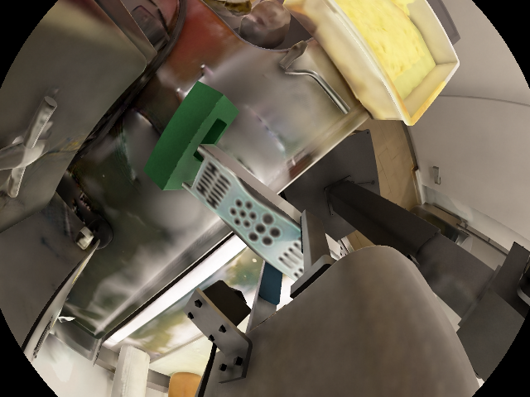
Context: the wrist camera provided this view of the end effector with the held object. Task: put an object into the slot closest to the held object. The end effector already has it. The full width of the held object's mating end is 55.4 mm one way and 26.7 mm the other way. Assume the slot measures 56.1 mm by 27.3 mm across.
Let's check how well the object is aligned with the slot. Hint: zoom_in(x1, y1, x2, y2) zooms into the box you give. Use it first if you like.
zoom_in(90, 90, 330, 330)
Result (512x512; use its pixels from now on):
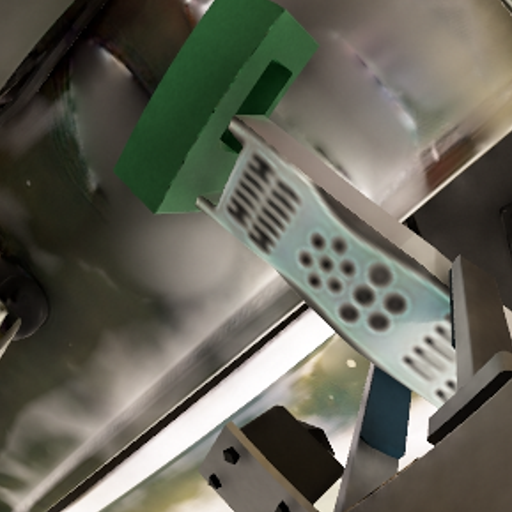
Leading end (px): x=226, y=160
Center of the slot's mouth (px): x=254, y=108
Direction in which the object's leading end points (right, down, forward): [-0.77, -0.62, 0.13]
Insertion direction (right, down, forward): [-0.79, -0.61, 0.12]
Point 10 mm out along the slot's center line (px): x=267, y=118
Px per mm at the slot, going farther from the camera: 0.9
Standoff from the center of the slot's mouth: 9.8 mm
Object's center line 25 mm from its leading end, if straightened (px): x=261, y=188
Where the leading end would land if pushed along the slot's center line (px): x=214, y=149
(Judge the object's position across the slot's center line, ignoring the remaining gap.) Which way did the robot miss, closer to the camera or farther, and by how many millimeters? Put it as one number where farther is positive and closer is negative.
-6.5 mm
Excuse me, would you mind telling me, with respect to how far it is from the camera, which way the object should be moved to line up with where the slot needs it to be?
Farther from the camera
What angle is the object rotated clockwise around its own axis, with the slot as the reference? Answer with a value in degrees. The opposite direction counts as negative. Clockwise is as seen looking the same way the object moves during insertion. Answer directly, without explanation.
-15
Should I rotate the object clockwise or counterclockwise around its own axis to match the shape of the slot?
Clockwise
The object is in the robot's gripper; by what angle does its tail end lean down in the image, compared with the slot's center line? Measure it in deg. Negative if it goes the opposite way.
1
